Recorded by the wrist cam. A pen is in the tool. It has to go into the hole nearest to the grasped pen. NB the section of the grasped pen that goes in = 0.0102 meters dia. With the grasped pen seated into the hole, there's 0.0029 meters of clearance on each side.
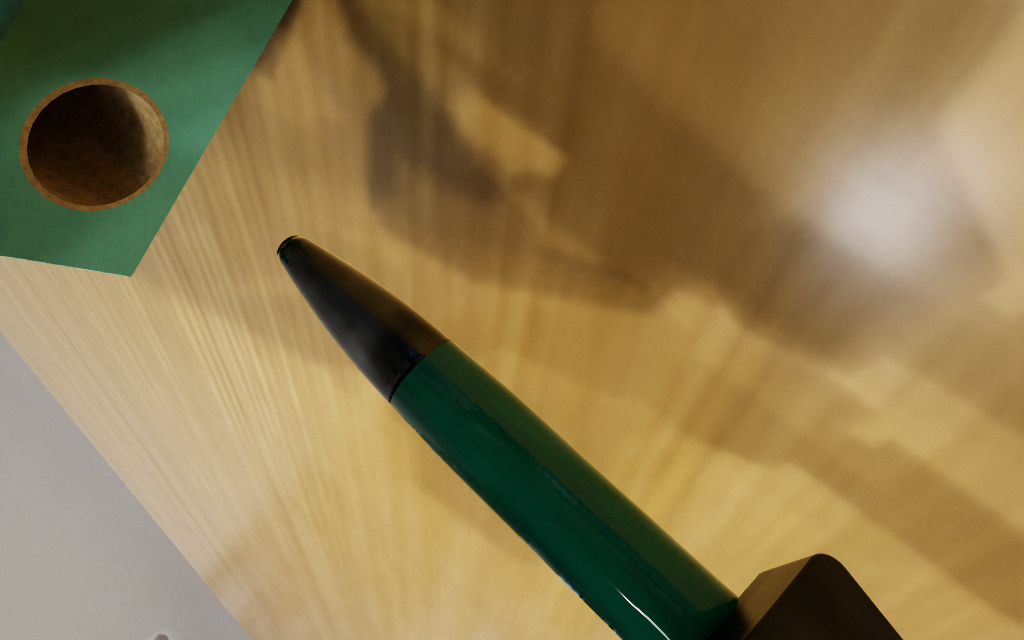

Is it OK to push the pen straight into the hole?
No. Swing the pen's rear end 9 degrees toward the top of the picture, pivoting on its leading end. Move the pen 2.6 mm toward the bottom of the picture. Then slide it straight in.
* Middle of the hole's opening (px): (102, 148)
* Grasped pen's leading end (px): (287, 244)
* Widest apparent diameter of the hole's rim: 137 px
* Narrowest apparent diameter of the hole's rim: 120 px
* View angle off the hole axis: 40 degrees
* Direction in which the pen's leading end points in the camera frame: [-0.74, -0.65, 0.19]
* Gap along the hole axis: 28.9 mm
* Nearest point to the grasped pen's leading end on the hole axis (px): (275, 263)
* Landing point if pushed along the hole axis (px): (113, 131)
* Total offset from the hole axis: 2.6 mm
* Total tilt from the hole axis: 9 degrees
